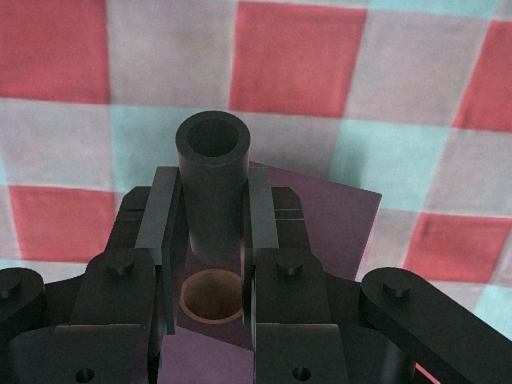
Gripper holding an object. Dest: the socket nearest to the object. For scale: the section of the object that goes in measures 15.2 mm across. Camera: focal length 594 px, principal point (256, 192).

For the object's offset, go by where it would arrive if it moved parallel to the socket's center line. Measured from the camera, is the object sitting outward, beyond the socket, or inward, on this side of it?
Outward
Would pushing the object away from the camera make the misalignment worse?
Yes
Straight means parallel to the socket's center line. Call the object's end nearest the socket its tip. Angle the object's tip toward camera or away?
toward
